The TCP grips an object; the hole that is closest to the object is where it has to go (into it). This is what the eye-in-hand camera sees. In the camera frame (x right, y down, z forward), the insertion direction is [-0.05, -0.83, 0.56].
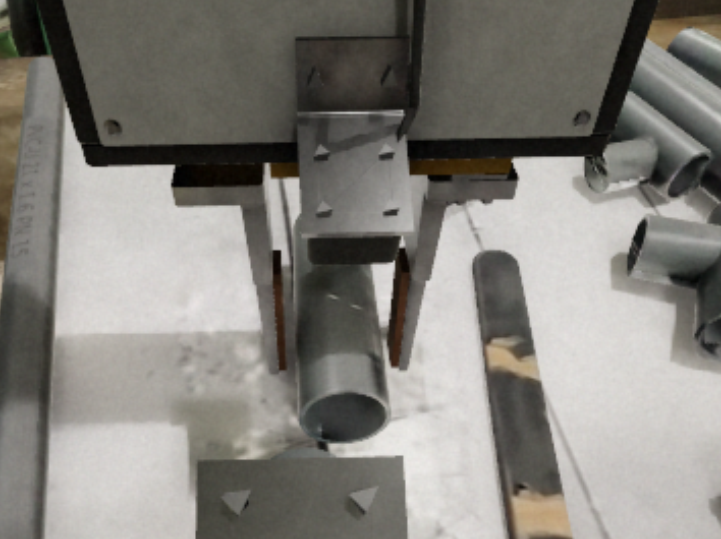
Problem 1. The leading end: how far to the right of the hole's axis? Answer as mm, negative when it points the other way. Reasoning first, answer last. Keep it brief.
Leading end at [305, 473], hole at [344, 417]
Gap along the axis ≈ 27.7 mm
Pushed straight in, it lands at [302, 403]
Its miss has a component of 41.4 px to the left
Scale that way ≈ 2.88 px/mm
Offset = 41.4 / 2.88 = 14.4 mm
Answer: -14.4
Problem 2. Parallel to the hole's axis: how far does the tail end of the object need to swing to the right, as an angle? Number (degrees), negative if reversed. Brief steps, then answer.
Leading end at [305, 473]
10 mm back along its center line: [305, 500]
If it were straight, that would be at [306, 501]
The difference has a component of 0.4 px to the left
At about 3.24 px/mm, that's 0.4 / 3.24 = 0.1 mm
Its tail end leans asin(0.1 / 10) = 1° that way, so its leading end points to the right
Answer: 1
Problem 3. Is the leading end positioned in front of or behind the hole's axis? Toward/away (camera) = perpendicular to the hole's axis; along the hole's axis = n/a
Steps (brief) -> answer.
Leading end at [305, 473], hole at [344, 417]
Gap along the axis ≈ 27.7 mm
Pushed straight in, it lands at [302, 403]
Its miss has a component of 16.1 px toward the viewer
Scale that way ≈ 1.68 px/mm
Offset = 16.1 / 1.68 = 9.6 mm
Answer: In front
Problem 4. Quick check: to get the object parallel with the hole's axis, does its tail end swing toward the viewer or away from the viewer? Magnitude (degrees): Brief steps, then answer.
If it were straight, the object would be seen about 60° from end-on
It's seen about 55° from end-on
Its tail end leans 60 - 55 = 5° toward the viewer, so its leading end points away from the viewer
Answer: 5° away
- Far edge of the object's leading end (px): [307, 497]
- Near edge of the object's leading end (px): [302, 447]
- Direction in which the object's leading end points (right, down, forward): [-0.03, -0.78, 0.63]
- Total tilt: 5°
